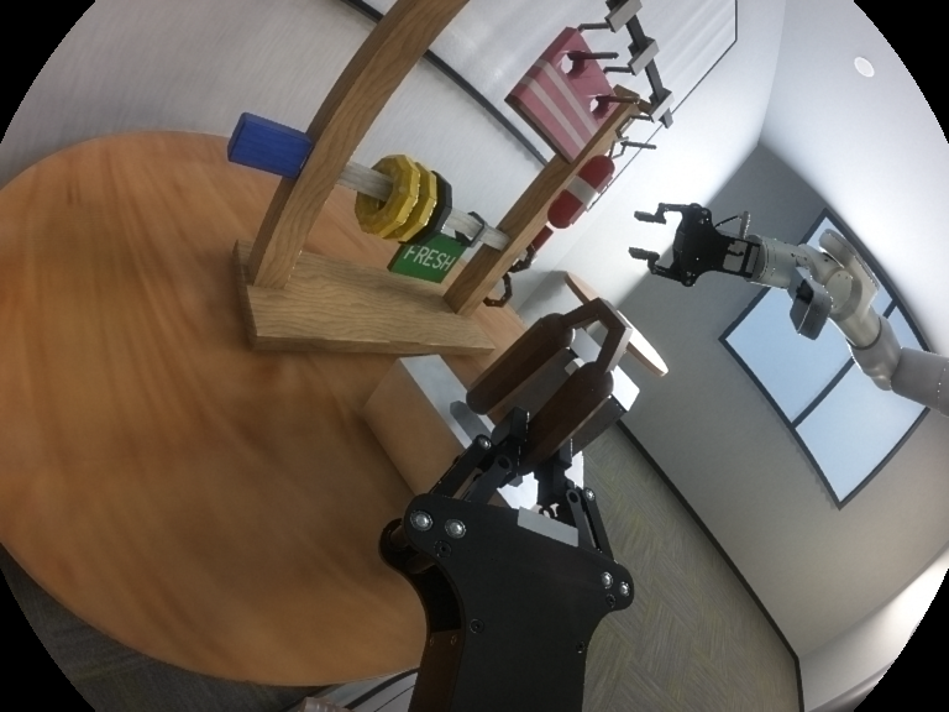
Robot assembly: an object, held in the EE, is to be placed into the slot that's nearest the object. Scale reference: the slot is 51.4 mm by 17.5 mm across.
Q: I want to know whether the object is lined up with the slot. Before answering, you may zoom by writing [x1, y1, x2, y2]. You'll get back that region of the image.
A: [390, 280, 680, 570]
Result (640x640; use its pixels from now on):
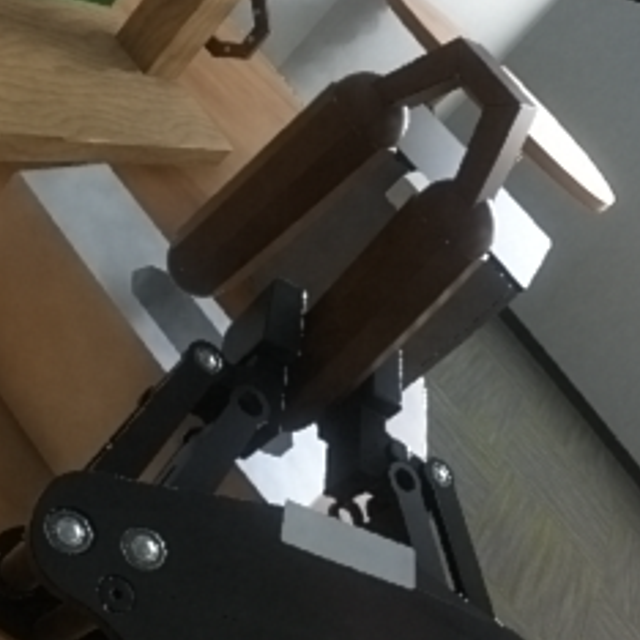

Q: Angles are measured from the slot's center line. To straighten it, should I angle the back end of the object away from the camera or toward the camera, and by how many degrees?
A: Away from the camera, 5 degrees

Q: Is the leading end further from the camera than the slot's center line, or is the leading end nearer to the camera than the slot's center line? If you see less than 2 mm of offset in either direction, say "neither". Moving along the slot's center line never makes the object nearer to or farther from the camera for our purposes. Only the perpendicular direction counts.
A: neither

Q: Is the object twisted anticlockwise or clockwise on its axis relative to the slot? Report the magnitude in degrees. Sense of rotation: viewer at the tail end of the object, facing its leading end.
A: Clockwise, 9 degrees

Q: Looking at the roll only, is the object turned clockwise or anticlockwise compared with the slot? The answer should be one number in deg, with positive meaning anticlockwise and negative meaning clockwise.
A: -9
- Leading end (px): (222, 346)
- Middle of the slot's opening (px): (212, 358)
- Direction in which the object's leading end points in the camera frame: [-0.55, 0.67, 0.50]
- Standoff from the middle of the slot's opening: 4 mm
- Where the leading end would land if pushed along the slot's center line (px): (211, 356)
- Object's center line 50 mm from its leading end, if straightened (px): (386, 188)
